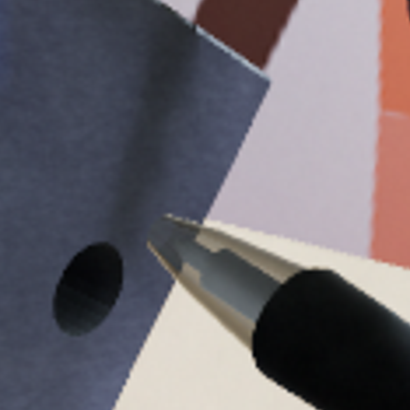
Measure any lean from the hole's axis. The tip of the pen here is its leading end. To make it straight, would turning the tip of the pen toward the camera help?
No

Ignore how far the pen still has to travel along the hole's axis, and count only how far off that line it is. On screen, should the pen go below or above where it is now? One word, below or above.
below

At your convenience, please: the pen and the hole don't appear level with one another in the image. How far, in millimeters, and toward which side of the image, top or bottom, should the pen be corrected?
Toward the bottom, 8 mm

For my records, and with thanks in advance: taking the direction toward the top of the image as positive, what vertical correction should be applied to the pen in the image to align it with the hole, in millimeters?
-8 mm

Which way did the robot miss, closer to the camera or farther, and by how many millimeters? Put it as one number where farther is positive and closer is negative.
-3 mm

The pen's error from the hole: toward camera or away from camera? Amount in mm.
Toward camera, 3 mm.

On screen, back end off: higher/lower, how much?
Lower, 7°

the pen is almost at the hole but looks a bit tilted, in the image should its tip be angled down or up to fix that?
its tip should be angled down.

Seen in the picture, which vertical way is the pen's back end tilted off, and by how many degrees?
Down, 7°
